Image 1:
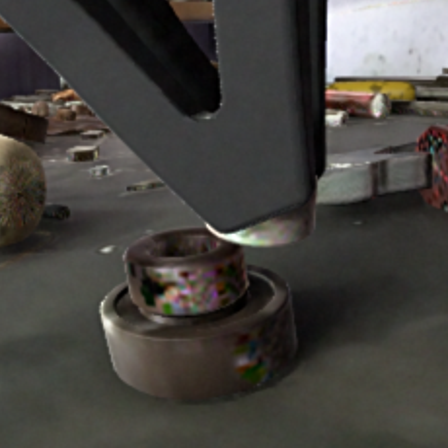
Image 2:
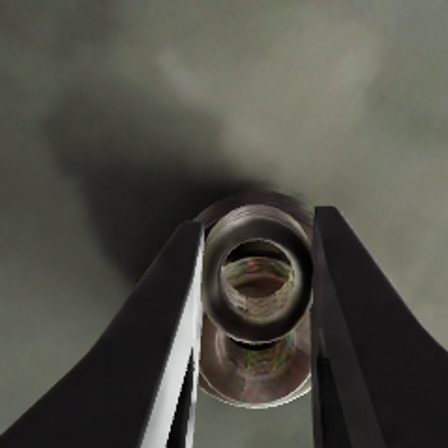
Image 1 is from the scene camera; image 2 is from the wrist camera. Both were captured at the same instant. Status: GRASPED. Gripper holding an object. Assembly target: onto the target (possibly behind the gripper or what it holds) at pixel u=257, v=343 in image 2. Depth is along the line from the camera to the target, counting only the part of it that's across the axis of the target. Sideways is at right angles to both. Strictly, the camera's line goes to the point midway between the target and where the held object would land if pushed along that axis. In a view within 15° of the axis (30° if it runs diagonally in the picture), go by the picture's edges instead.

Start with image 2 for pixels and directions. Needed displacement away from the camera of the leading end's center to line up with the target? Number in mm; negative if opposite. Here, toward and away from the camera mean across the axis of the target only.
13

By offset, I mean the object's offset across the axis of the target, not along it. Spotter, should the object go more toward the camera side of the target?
No

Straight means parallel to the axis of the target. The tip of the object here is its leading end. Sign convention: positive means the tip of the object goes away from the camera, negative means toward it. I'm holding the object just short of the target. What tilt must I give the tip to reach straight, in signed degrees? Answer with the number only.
-8

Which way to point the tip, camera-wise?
Toward the camera.

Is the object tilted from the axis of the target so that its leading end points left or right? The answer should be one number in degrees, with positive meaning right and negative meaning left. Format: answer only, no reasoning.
0

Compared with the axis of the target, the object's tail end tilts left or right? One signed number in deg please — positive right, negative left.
0
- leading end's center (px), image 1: (260, 229)
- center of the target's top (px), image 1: (182, 243)
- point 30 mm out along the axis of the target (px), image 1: (165, 41)
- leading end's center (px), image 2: (257, 261)
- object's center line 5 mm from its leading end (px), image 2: (257, 272)
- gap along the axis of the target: 2 mm
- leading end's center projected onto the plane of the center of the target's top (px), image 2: (257, 254)
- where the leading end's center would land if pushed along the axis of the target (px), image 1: (261, 245)

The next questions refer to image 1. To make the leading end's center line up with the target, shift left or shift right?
left

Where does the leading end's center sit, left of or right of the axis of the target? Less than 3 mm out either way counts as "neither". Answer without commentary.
right
